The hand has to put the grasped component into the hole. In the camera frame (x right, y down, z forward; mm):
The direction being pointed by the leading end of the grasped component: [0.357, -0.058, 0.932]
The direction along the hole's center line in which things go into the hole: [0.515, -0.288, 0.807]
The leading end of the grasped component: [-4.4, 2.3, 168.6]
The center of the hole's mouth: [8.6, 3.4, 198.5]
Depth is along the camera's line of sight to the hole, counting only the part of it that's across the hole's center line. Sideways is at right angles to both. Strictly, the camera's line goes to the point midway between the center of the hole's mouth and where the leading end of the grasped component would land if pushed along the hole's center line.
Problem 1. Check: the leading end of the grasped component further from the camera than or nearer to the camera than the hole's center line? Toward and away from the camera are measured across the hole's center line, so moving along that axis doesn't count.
nearer
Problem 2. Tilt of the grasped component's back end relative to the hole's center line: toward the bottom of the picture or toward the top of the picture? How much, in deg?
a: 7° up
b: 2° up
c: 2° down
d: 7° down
a
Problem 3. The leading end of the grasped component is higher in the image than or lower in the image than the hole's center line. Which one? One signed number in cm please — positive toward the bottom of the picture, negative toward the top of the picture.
-0.70
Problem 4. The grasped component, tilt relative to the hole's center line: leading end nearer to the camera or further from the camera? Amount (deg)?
further, 16°
